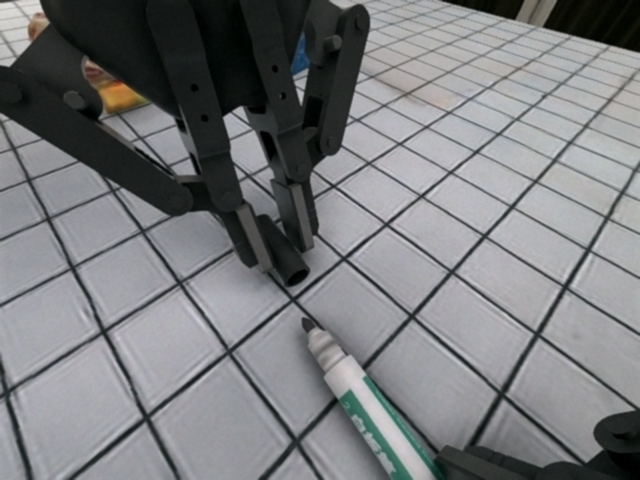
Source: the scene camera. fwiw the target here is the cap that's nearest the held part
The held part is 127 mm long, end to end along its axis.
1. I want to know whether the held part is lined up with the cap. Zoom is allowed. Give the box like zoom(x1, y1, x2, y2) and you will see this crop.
zoom(200, 230, 350, 380)
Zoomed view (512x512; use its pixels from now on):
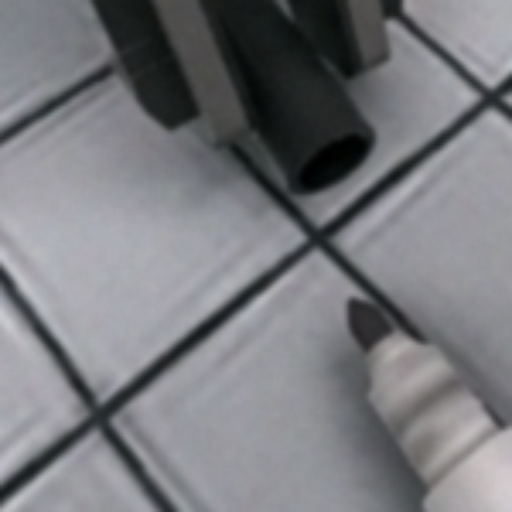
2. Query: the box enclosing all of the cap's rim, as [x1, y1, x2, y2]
[298, 134, 367, 188]
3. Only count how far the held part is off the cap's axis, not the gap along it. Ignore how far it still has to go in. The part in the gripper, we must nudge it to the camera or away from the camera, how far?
Away from the camera, 2.8 mm.
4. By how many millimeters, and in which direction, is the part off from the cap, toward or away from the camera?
2.8 mm toward the camera
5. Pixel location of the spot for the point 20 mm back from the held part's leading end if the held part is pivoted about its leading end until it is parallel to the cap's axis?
(432, 428)
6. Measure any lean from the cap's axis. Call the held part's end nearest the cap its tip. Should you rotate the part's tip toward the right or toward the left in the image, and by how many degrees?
Toward the right, 3°
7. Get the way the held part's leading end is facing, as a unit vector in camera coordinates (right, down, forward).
[-0.60, -0.66, 0.45]
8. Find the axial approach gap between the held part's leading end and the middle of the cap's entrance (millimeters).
19.9
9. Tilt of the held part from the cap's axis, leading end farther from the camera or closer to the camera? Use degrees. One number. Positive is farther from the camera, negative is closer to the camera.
-2
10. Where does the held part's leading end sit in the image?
(349, 299)
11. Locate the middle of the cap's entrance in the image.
(333, 161)
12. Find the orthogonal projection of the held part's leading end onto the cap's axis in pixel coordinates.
(406, 267)
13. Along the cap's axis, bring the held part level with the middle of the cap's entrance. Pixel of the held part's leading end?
(278, 188)
